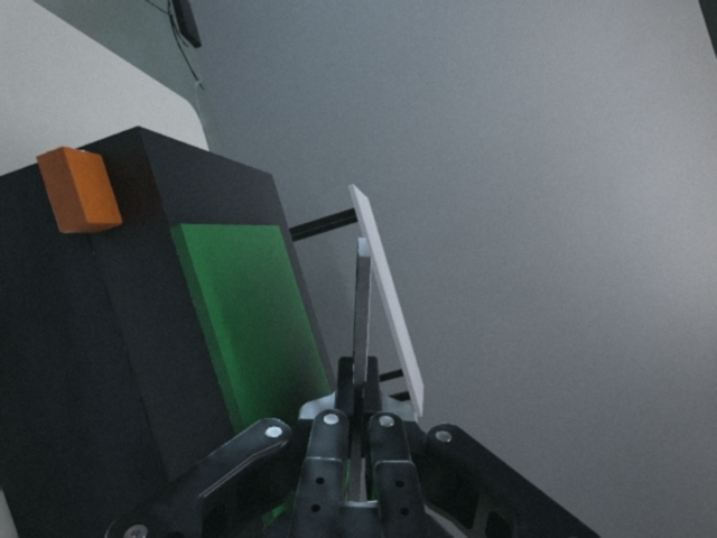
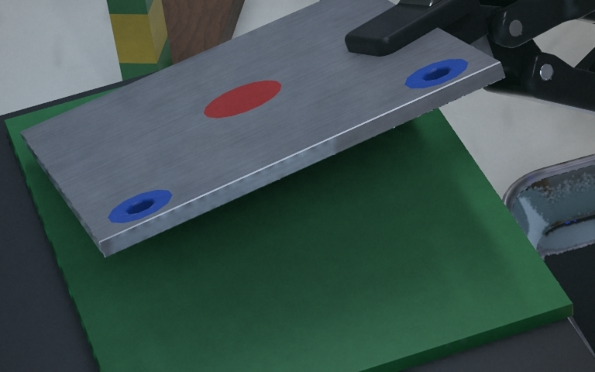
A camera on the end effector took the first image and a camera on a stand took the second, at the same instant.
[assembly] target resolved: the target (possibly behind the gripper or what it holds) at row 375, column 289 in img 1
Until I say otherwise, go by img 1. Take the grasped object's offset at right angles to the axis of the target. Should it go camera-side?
Yes.

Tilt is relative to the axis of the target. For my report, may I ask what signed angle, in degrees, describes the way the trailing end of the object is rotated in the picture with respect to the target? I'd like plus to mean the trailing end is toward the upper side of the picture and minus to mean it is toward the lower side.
-17°

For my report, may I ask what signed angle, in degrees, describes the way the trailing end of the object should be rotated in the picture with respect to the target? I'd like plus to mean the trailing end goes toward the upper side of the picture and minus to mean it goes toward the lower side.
+17°

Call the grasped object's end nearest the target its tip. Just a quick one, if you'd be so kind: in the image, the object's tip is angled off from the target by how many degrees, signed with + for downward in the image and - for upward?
-17°

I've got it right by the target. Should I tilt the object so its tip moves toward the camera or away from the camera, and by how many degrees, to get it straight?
Tip away from the camera, 12°

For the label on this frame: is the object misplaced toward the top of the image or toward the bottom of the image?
Bottom

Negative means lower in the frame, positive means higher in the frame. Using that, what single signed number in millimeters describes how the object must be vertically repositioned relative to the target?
+2.5 mm
